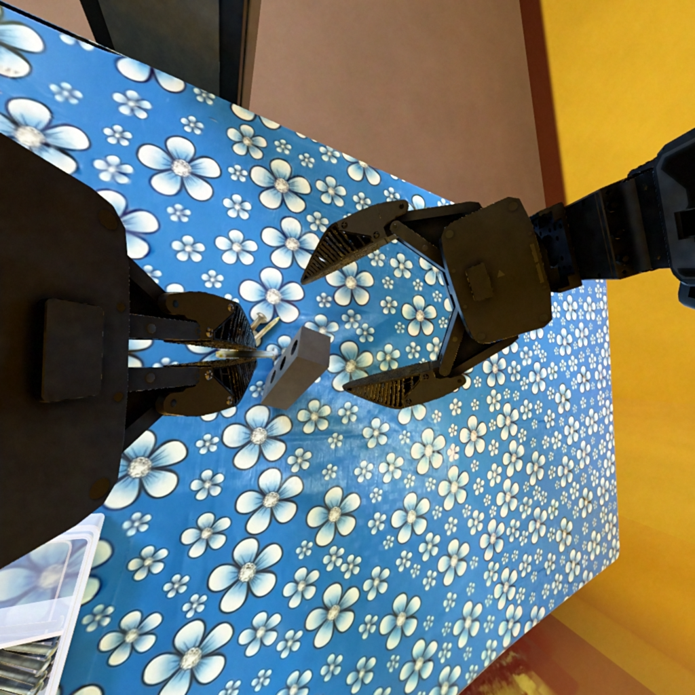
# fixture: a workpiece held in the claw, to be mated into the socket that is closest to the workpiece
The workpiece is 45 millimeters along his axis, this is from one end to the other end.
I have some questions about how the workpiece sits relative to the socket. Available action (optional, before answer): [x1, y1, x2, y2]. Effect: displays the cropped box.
[220, 280, 320, 380]
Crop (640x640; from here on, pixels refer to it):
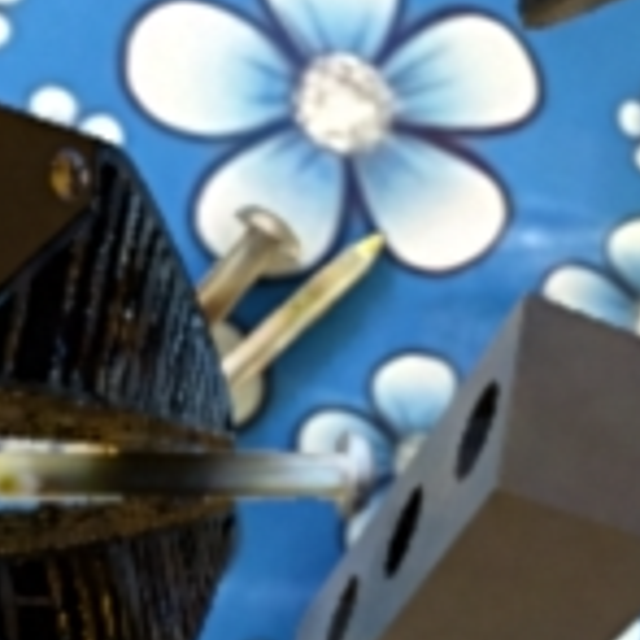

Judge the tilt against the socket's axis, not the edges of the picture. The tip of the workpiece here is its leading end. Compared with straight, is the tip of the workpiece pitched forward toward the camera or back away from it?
The tip is pitched back away from the camera.
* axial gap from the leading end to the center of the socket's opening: 6.3 mm

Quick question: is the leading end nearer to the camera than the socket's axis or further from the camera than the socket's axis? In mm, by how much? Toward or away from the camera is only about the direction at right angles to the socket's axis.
Can't tell exactly from this view: probably between 3.0 mm nearer and 9.0 mm further. I'd look again from closer, or from another side.

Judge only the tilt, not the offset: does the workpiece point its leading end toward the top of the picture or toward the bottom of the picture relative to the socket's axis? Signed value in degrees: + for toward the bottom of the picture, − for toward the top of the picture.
-18

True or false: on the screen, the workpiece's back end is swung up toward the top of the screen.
False
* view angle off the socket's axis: 78°
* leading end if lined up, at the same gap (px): [356, 517]
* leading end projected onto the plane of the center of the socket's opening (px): [417, 490]
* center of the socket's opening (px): [403, 531]
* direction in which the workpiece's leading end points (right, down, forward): [0.85, 0.01, 0.52]
